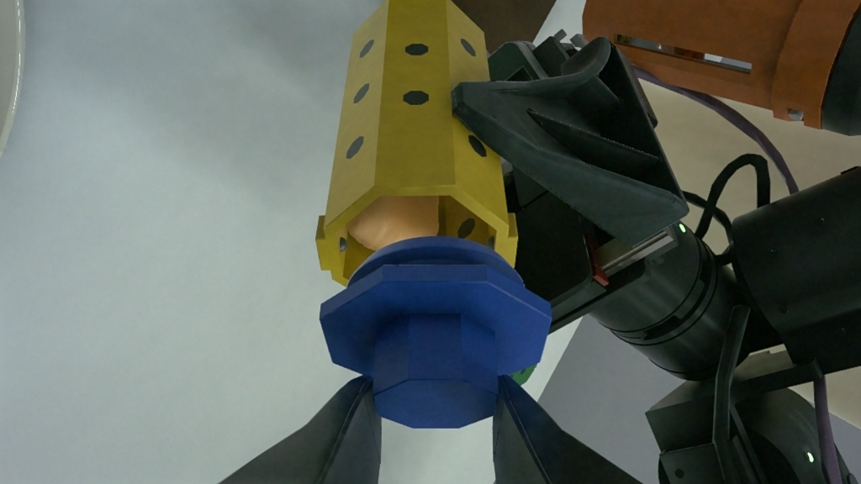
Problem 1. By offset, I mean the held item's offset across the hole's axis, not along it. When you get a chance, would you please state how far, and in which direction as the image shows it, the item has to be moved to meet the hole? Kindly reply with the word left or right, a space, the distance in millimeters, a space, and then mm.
left 4.5 mm

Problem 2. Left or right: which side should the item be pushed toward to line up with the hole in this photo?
left

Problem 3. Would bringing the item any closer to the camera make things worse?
Yes

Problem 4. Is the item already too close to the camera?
Yes

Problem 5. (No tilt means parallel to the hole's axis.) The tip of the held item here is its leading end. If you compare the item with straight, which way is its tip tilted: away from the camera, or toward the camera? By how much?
Toward the camera, 8 degrees

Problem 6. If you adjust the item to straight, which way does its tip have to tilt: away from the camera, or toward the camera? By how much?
Away from the camera, 8 degrees

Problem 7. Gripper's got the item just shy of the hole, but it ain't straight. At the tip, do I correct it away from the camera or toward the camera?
Away
